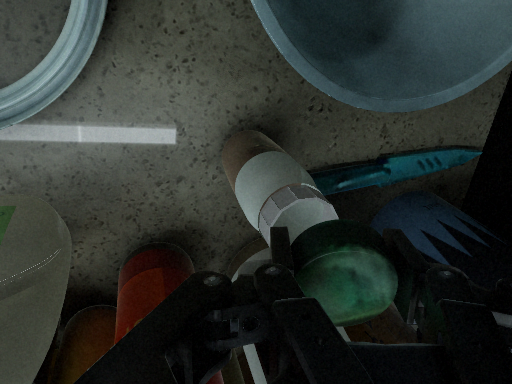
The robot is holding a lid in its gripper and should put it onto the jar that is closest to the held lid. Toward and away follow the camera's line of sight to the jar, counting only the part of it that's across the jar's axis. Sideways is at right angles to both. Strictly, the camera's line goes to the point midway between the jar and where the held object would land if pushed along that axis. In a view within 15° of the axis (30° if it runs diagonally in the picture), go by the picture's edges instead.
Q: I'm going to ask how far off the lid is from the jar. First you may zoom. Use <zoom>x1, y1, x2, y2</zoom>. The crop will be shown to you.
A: <zoom>210, 140, 430, 360</zoom>
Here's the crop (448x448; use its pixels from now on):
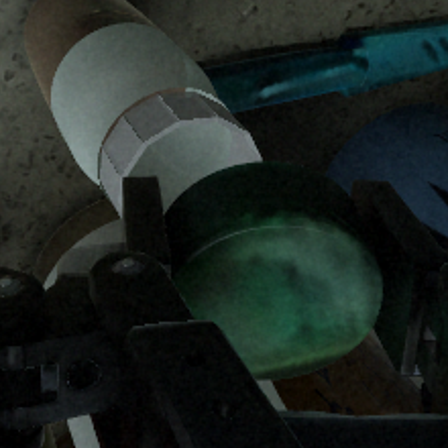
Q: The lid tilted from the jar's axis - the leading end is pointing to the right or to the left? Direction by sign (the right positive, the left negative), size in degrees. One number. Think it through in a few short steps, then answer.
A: Leading end at [257, 244]
10 mm back along its center line: [265, 279]
If it were straight, that would be at [281, 274]
The difference has a component of 15.7 px to the left
At about 5.26 px/mm, that's 15.7 / 5.26 = 3.0 mm
Its rear end leans asin(3.0 / 10) = 17° that way, so its leading end points to the right
Final answer: 17
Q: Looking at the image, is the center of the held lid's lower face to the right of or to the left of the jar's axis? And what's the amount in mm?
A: 3.8 mm right
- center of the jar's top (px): [191, 187]
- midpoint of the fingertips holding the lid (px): [249, 218]
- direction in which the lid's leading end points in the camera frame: [0.02, -0.52, 0.85]
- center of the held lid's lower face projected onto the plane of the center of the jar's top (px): [203, 175]
